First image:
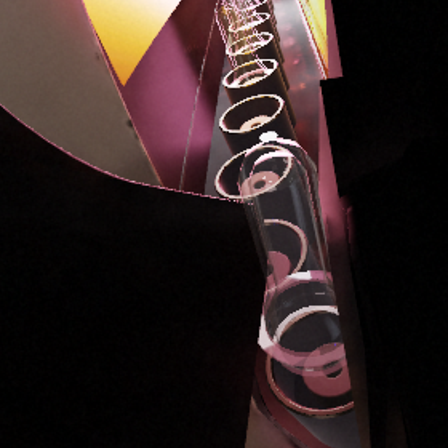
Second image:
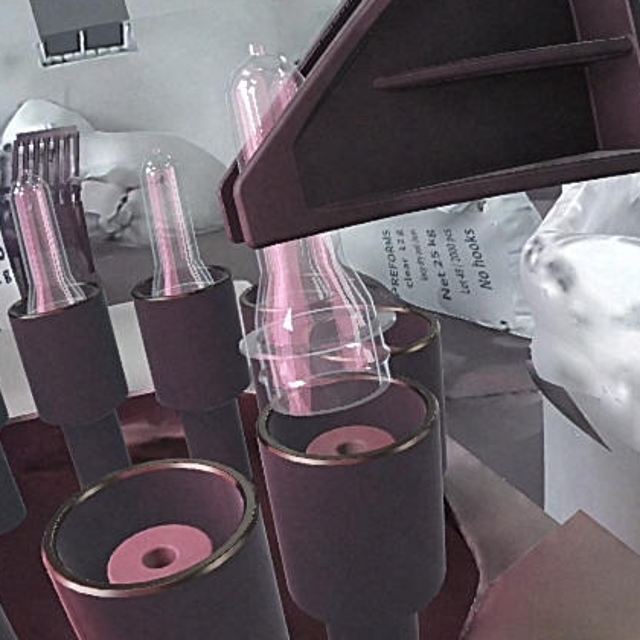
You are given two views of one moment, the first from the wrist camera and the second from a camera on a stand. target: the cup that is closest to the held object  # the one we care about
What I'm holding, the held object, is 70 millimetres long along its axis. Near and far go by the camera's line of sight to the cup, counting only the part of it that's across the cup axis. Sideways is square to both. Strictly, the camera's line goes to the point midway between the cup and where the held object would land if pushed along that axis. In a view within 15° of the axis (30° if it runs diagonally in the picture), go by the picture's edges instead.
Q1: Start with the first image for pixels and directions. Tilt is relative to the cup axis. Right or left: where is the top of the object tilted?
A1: right
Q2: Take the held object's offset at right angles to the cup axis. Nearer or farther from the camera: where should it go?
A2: nearer
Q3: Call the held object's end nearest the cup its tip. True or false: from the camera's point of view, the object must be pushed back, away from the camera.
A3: False
